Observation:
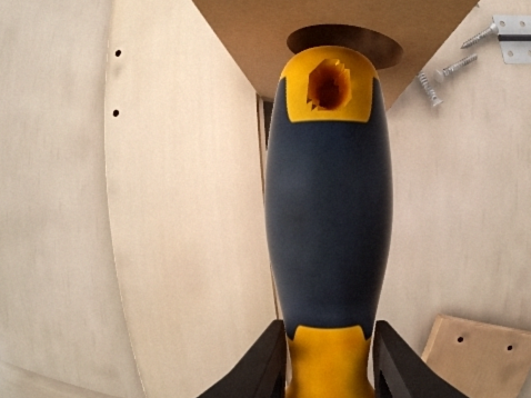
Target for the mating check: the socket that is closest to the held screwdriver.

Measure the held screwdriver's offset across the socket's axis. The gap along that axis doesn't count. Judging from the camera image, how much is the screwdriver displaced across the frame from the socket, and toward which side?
4 mm toward the left
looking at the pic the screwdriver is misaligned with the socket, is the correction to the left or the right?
to the right
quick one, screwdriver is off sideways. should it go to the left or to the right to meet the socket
to the right
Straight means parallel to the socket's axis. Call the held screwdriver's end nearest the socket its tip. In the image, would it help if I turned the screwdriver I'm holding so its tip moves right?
Yes
